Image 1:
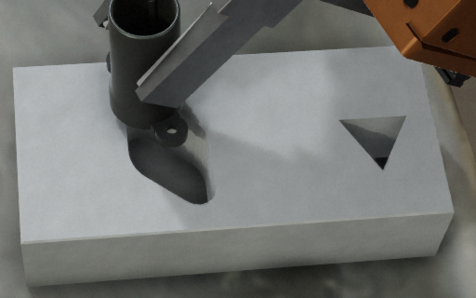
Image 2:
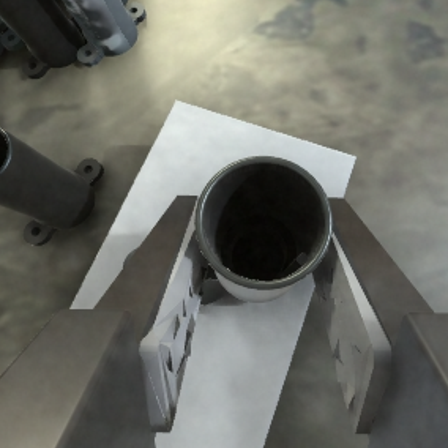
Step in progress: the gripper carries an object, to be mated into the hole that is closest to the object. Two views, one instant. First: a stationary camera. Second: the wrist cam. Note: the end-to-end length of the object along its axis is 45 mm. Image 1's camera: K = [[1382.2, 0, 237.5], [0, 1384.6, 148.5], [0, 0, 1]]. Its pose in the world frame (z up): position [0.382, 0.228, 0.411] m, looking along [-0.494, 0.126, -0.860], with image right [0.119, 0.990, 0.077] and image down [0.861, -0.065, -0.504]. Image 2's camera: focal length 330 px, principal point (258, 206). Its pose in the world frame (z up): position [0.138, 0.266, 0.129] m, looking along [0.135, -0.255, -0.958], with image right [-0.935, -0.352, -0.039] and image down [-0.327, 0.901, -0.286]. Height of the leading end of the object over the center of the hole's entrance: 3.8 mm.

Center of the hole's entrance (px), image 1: (169, 148)
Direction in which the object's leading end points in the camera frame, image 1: [-0.04, 0.55, 0.83]
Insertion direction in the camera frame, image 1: [-0.08, 0.50, 0.86]
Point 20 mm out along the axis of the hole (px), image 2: (179, 249)
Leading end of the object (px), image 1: (146, 98)
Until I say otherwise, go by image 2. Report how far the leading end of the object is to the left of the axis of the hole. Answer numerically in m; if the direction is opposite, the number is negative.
-0.0178
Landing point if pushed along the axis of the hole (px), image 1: (146, 105)
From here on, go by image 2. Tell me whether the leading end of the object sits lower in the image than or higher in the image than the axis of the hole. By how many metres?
Lower, 0.0003 m
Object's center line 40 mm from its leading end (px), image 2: (263, 225)
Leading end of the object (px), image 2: (257, 259)
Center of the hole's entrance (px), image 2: (197, 260)
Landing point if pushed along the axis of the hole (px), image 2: (257, 261)
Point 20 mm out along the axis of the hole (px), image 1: (172, 115)
